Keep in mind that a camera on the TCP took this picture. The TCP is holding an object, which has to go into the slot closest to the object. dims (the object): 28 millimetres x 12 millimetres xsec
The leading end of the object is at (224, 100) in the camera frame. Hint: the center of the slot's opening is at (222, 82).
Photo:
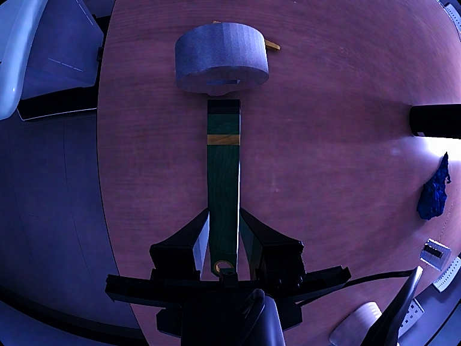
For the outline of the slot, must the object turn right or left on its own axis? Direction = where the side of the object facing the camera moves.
Right

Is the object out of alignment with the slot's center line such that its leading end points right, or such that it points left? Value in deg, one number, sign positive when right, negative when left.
+6

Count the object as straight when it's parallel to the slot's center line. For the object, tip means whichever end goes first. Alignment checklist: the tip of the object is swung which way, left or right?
right

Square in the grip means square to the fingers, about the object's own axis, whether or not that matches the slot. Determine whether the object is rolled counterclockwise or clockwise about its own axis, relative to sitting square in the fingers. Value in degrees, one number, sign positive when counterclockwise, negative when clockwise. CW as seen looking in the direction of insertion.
+11

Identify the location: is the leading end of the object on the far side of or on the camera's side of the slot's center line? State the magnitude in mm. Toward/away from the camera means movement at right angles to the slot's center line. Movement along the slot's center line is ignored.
Unclear from this view: probably between 9 mm to the camera's side and 6 mm to the far side. I'd look again from closer, or from another side.
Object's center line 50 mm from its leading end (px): (223, 156)
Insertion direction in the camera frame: [-0.09, -0.98, -0.18]
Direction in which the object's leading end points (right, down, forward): [0.01, -0.98, -0.19]
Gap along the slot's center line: 17 mm
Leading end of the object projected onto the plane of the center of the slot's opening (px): (222, 82)
